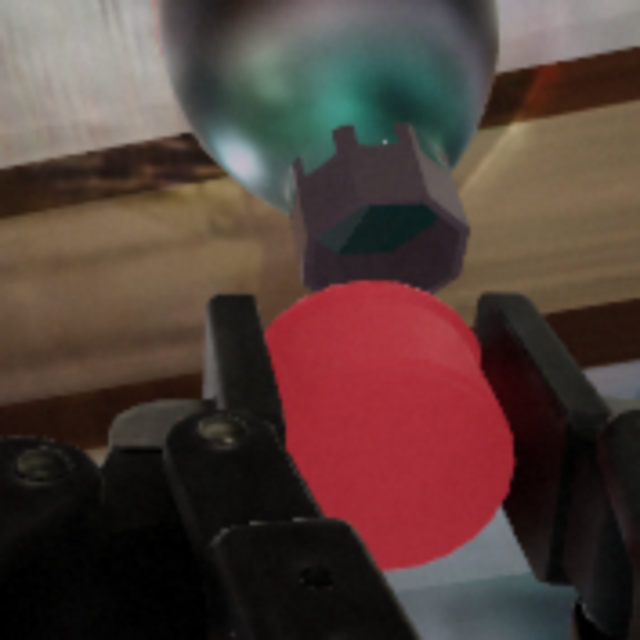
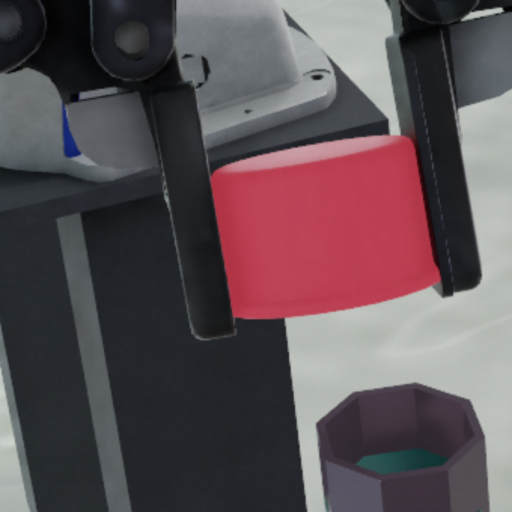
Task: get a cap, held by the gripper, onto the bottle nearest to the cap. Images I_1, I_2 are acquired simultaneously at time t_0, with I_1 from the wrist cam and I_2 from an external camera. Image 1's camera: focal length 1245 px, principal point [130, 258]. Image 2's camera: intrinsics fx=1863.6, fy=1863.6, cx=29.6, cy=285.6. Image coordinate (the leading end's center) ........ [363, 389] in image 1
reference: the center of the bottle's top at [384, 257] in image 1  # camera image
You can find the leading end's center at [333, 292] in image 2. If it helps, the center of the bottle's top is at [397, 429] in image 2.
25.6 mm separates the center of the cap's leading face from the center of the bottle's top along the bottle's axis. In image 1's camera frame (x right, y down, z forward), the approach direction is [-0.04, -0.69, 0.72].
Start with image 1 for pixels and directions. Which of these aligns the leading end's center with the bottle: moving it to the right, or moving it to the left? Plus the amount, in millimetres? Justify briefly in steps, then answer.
Leading end at [363, 389], bottle at [384, 257]
Gap along the axis ≈ 25.6 mm
Pushed straight on, it lands at [332, 259]
Its miss has a component of 50.1 px to the left
Scale that way ≈ 6.76 px/mm
Offset = 50.1 / 6.76 = 7.4 mm
So: 7.4 mm right

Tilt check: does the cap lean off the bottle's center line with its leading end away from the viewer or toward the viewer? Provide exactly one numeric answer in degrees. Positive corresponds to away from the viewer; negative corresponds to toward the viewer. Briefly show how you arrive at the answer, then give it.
If it were straight, the cap would be seen about 51° from end-on
It's seen about 31° from end-on
Its back end leans 51 - 31 = 20° toward the viewer, so its leading end points away from the viewer
So: 20

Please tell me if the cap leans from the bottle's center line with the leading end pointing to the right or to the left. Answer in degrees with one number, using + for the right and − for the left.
-4
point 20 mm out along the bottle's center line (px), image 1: [411, 356]
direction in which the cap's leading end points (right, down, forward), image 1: [0.01, -0.39, 0.92]
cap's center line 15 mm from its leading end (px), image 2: [316, 193]
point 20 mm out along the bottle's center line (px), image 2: [388, 318]
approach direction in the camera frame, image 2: [0.16, 0.86, 0.48]
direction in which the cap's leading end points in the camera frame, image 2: [0.19, 0.97, 0.13]
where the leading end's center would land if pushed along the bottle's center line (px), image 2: [347, 435]

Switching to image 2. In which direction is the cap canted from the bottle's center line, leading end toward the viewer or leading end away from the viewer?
toward
